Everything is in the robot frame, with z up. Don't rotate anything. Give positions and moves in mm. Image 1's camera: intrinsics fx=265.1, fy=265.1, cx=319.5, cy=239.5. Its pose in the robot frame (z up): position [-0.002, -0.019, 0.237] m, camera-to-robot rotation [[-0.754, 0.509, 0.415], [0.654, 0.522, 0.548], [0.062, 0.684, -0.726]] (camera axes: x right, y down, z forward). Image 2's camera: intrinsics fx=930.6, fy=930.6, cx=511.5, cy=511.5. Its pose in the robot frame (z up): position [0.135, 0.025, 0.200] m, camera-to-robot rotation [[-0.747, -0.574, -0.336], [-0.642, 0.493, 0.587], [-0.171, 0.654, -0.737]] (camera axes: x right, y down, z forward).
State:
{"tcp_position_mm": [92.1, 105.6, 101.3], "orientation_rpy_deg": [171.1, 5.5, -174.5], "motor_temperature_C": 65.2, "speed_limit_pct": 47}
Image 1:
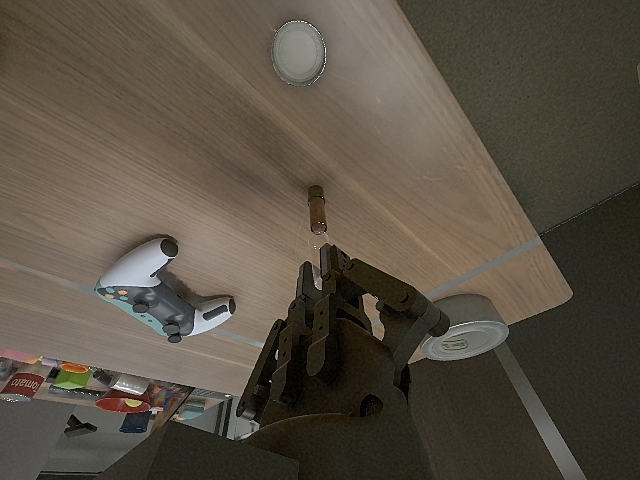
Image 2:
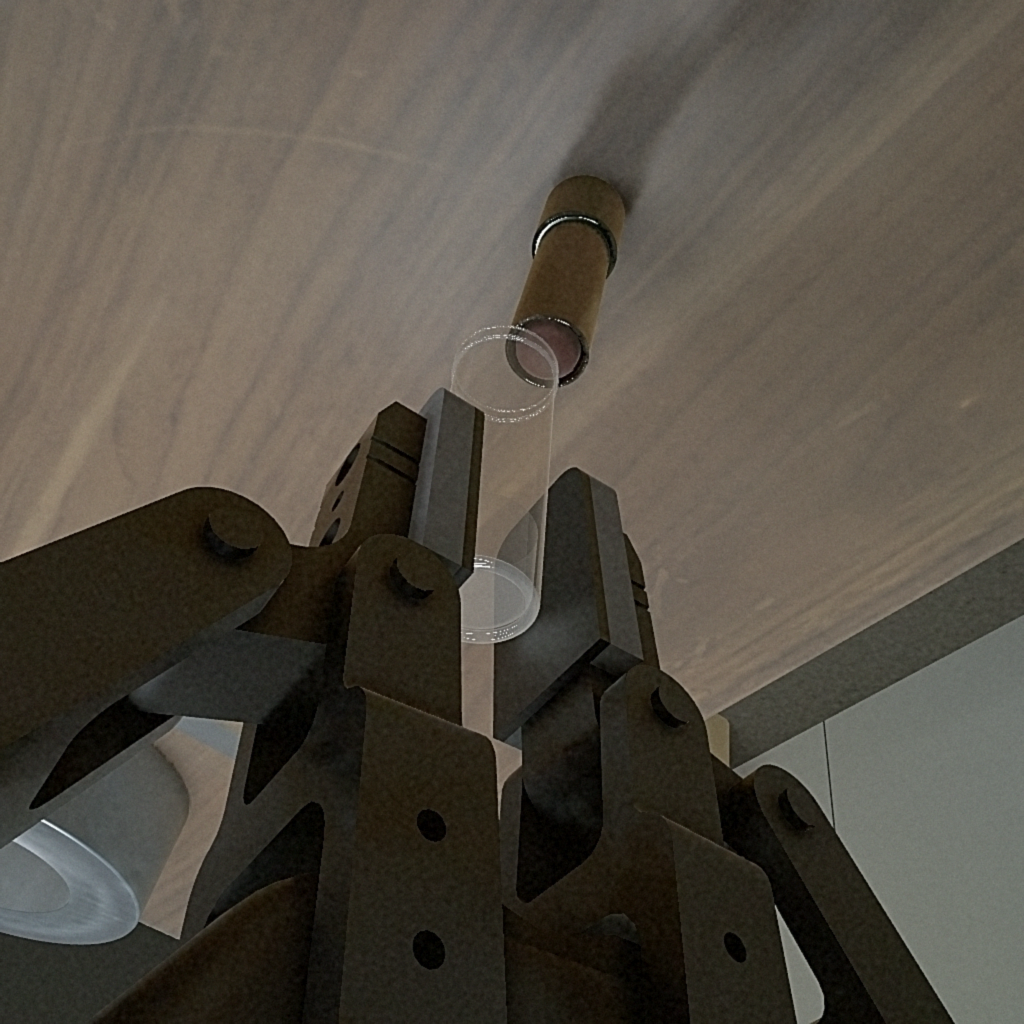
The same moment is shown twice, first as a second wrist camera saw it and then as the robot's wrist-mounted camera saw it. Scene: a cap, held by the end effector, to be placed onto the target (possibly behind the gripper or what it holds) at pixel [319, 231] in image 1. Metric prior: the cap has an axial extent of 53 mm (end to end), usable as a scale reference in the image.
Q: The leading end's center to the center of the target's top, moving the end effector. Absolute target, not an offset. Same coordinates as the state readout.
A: [87.3, 101.9, 97.5]

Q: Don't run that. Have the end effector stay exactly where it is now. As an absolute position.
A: [92.1, 105.6, 101.3]
